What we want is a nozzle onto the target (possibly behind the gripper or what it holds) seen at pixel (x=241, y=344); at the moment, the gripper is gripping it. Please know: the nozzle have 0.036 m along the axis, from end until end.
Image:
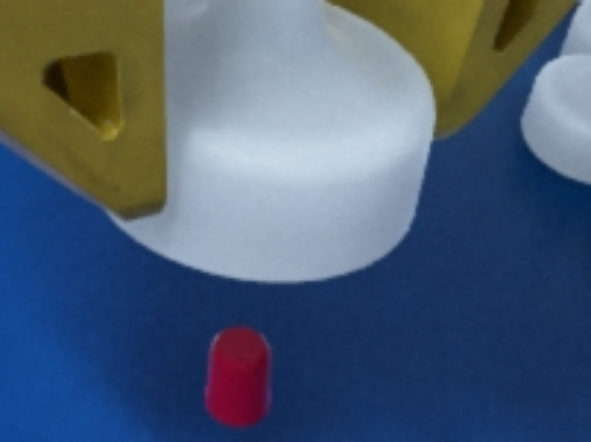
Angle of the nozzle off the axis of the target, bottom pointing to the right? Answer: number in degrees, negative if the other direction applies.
0
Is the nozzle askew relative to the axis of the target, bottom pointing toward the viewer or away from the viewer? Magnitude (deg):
toward, 6°
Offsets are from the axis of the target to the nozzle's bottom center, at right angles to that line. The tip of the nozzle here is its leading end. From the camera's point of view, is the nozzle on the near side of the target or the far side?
The far side.
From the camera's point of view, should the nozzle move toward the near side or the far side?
Toward the near side.
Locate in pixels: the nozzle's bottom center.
(256, 179)
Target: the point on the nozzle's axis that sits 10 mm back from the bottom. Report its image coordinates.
(263, 76)
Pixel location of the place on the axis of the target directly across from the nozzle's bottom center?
(249, 197)
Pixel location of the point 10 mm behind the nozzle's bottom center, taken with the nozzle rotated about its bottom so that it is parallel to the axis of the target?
(263, 83)
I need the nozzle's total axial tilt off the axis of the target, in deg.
6°
